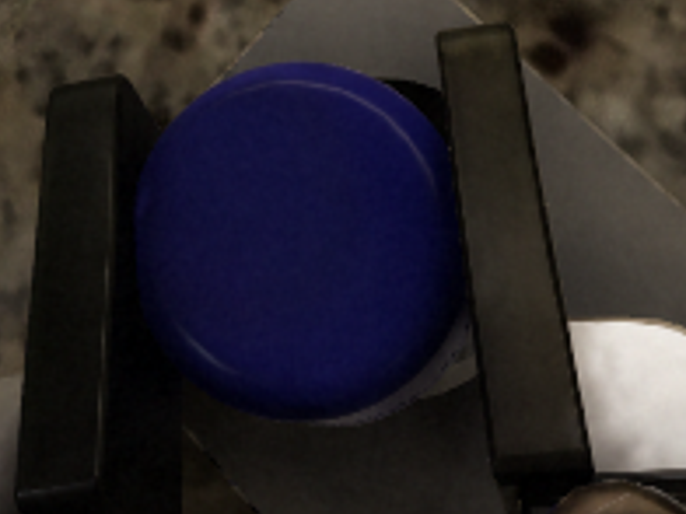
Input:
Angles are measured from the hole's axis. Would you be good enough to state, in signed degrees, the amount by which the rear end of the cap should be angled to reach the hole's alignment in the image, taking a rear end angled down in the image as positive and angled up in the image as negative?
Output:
+14°

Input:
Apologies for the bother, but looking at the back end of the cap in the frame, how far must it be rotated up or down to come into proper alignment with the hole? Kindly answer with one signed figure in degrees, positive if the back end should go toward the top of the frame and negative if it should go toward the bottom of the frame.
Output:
-14°

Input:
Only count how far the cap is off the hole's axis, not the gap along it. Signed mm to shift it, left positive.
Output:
-4.4 mm

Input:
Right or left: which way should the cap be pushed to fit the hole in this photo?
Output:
It should be pushed to the right.

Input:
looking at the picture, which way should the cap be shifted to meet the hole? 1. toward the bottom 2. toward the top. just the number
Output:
2

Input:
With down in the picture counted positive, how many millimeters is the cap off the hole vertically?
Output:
2.0 mm

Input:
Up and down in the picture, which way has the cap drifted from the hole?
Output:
Down
